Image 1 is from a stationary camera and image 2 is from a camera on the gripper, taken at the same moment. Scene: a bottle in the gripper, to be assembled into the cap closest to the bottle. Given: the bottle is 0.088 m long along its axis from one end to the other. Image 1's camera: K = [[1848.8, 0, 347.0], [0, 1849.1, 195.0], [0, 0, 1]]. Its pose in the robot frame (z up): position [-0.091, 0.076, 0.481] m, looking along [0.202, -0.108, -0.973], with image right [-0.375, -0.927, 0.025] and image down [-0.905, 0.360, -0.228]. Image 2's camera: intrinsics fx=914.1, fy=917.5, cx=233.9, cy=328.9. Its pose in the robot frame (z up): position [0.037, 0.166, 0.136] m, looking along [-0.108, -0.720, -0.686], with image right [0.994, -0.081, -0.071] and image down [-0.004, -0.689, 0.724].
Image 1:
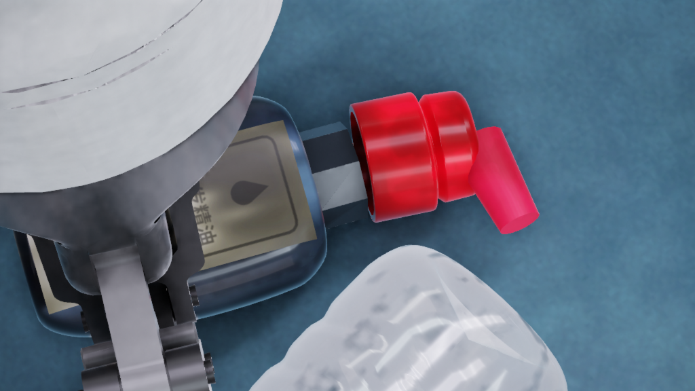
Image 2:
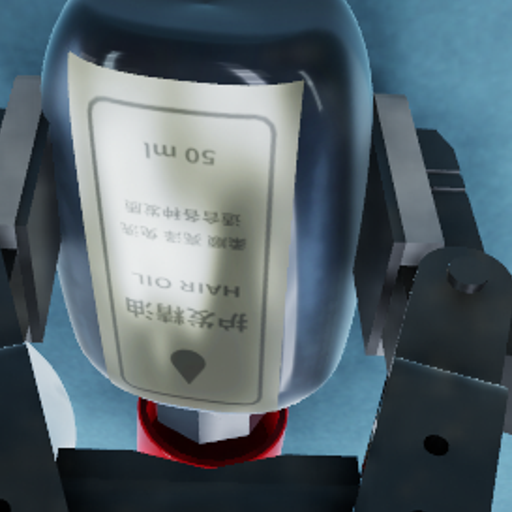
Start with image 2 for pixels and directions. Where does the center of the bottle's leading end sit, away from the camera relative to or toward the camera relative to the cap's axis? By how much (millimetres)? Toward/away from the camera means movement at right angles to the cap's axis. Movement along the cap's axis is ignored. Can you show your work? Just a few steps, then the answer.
Image 2: leading end at (211, 391), cap at (213, 405)
Image 1: leading end at (354, 169), cap at (362, 163)
Let g be the gap along the axis, d the offset away from image 2's camera, and s the offset to the right in image 2
s ≈ -0.6 mm
In image 2 it looks 2.8 mm out along the axis: 0.61 g + 0.79 d = 2.8
In image 1 it looks 2.3 mm out along the axis: 1.0 g + 0.1 d + 0.02 s = 2.3
Solving: g = 2.1 mm, d = 1.9 mm
Final answer: away, 1.9 mm

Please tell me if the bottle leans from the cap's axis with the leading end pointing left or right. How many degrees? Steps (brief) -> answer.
Leading end at (211, 391)
50 mm back along its center line: (209, 209)
If it were straight, that would be at (231, 206)
The difference has a component of 22.2 px left
At about 5.99 px/mm, that's 22.2 / 5.99 = 3.7 mm
Its back end leans asin(3.7 / 50) = 4° that way, so its leading end points right
Final answer: right, 4°

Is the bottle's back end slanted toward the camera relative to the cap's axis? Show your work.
Leading end at (211, 391)
50 mm back along its center line: (209, 209)
If it were straight, that would be at (231, 206)
The difference has a component of 5.5 px toward the camera
At about 3.91 px/mm, that's 5.5 / 3.91 = 1.4 mm
Its back end leans asin(1.4 / 50) = 2° that way, so its leading end points away from the camera
Final answer: yes
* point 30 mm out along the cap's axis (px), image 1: (248, 186)
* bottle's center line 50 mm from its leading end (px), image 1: (167, 220)
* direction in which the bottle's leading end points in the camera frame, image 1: [0.96, -0.26, 0.13]
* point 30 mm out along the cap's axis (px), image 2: (224, 305)
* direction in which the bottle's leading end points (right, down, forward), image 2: [-0.01, 0.65, 0.76]
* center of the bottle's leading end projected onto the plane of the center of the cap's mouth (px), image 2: (211, 398)
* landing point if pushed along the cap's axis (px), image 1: (362, 167)

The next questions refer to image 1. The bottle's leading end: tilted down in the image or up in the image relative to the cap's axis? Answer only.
up

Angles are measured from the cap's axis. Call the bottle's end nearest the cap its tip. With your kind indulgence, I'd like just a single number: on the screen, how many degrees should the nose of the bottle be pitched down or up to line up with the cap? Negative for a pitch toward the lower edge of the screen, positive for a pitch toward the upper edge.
-4°
